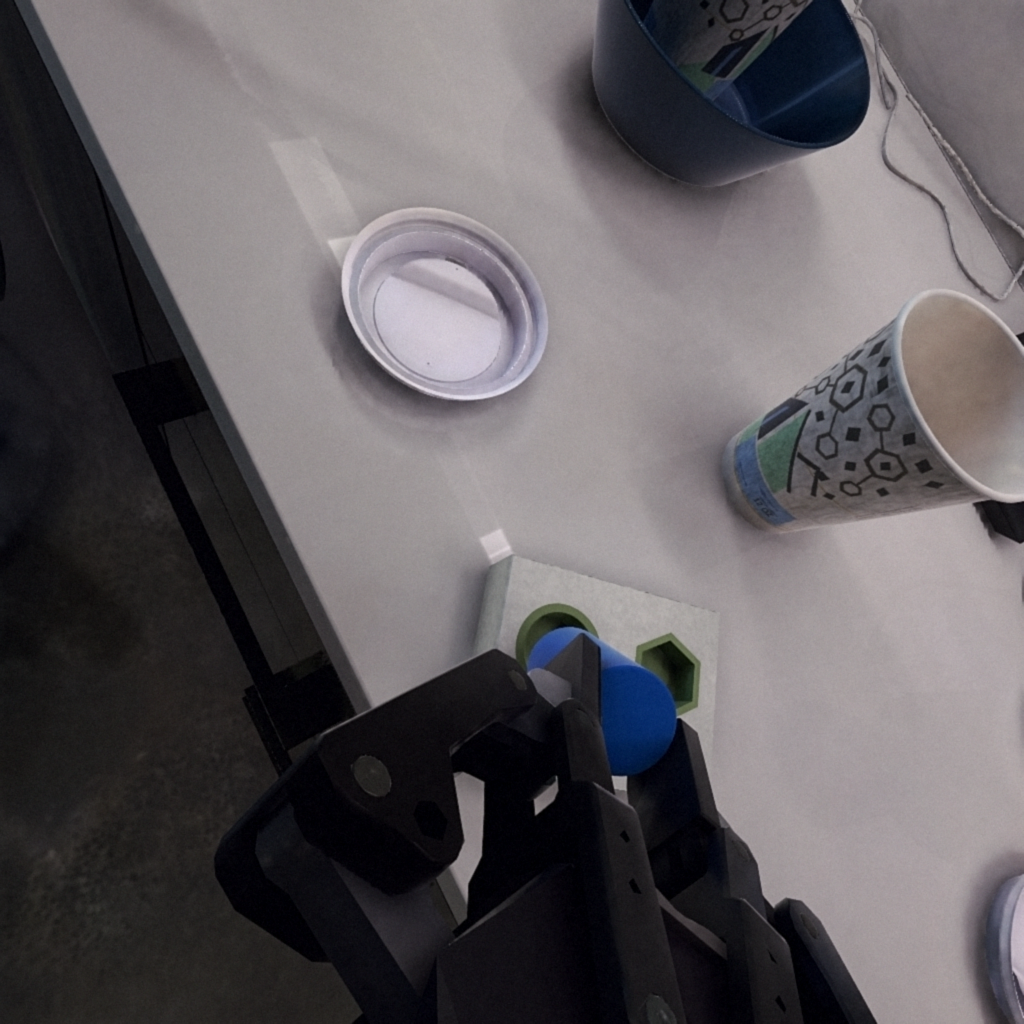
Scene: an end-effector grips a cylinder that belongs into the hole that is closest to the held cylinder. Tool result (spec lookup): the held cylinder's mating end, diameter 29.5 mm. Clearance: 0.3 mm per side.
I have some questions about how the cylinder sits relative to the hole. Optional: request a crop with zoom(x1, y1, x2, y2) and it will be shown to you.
zoom(390, 530, 740, 880)
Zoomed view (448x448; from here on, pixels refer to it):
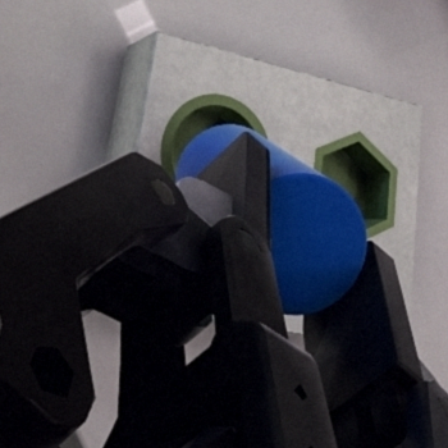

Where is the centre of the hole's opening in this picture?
[217, 154]

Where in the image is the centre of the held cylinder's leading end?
[227, 176]

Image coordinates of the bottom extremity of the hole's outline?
[224, 206]

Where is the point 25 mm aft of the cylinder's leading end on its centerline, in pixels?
[251, 200]

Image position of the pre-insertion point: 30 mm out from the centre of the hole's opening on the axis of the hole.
[267, 146]

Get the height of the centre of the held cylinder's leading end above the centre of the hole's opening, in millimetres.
17

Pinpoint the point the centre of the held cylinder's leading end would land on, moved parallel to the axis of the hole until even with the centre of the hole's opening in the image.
[201, 179]

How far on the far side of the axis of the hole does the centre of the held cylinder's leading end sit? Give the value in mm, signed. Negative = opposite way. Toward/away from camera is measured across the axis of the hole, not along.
-7

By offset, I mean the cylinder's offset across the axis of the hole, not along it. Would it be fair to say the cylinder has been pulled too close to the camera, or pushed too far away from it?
pulled

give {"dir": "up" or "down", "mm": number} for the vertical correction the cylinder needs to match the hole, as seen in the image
{"dir": "up", "mm": 7}

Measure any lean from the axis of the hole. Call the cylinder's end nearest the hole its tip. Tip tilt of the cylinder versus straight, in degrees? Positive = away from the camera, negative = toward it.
+15°

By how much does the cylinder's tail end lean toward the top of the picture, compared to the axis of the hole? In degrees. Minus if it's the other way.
-14

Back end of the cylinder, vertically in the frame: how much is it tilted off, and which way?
14°, down
